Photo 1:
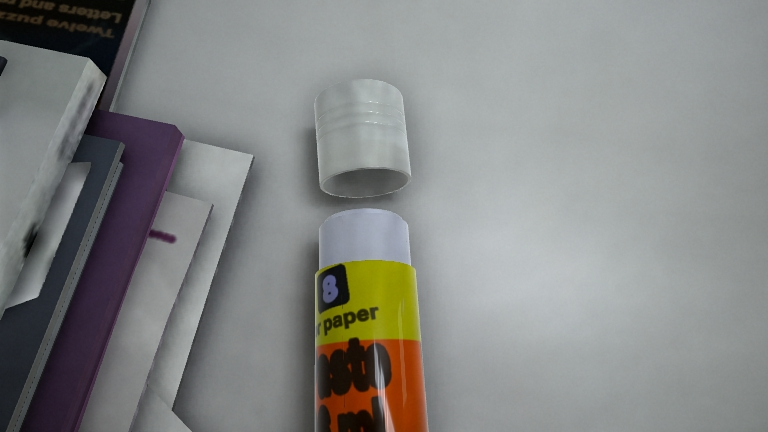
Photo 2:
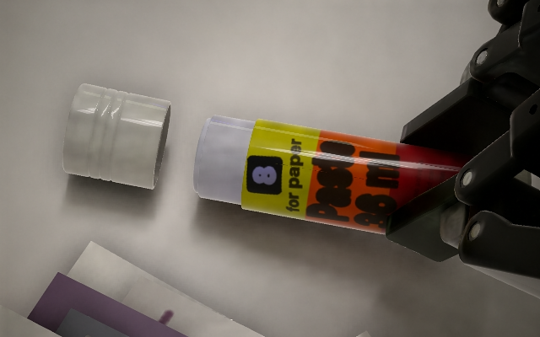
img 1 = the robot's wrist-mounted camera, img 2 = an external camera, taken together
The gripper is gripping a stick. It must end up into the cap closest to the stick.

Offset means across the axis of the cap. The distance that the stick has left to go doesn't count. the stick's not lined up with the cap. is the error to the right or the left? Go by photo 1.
to the left
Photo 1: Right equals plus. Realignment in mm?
2 mm
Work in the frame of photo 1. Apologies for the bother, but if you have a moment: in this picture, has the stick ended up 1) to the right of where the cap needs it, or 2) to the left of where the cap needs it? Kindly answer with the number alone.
2
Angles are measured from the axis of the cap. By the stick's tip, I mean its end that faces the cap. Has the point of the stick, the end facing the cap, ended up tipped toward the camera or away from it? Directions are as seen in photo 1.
Away from it
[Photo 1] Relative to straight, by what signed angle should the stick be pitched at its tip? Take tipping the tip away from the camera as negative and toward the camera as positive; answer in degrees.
+7°
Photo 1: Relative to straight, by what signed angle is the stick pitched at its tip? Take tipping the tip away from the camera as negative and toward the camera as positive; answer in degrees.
-7°
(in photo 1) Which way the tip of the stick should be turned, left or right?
It should be turned to the left.
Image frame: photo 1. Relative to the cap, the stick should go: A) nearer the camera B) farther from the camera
B
